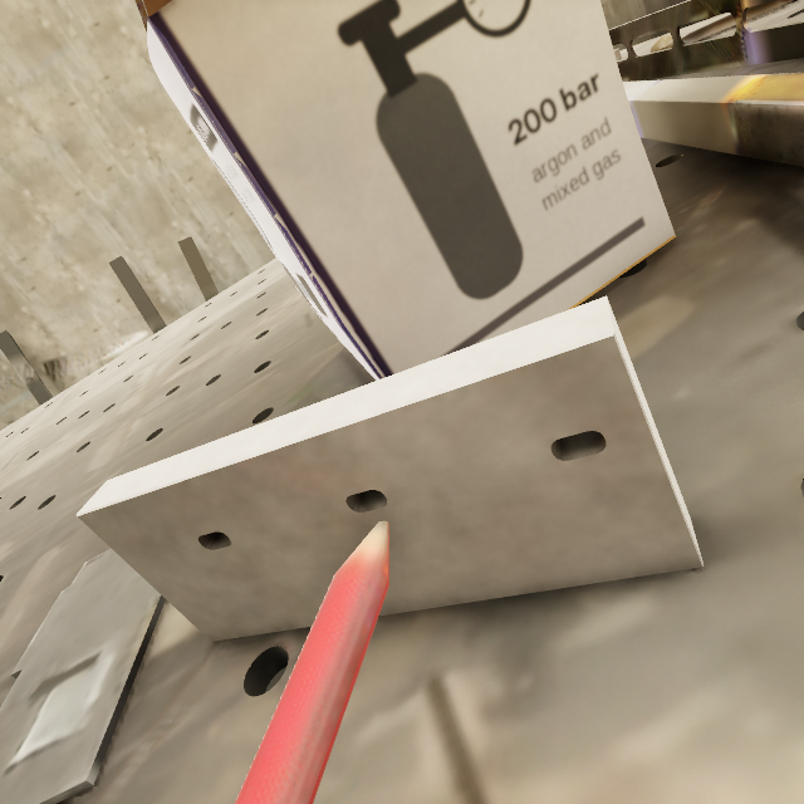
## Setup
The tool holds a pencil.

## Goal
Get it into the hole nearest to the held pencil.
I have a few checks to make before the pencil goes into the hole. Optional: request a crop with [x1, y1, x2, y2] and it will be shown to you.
[270, 420, 510, 660]
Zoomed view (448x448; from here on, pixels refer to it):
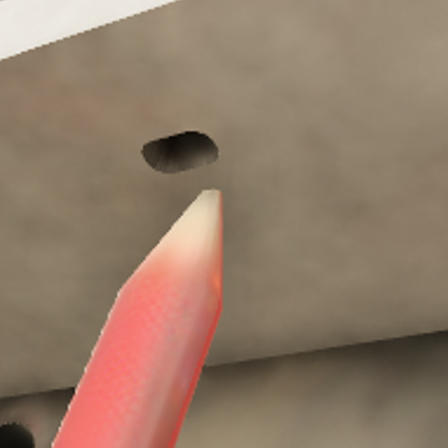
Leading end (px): (211, 193)
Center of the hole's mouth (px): (180, 152)
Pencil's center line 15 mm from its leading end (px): (169, 302)
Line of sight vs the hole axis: 48°
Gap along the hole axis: 8.4 mm
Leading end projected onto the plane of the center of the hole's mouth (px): (227, 144)
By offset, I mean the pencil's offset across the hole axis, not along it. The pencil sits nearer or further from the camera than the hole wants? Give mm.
Nearer, 4.4 mm.
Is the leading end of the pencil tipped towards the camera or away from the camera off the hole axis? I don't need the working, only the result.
Towards
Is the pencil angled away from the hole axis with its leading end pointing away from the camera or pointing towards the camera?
Towards
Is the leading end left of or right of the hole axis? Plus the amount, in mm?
5.3 mm right
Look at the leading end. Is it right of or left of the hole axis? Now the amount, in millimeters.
5.3 mm right
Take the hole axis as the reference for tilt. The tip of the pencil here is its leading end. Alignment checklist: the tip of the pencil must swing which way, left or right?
left
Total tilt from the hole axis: 8°
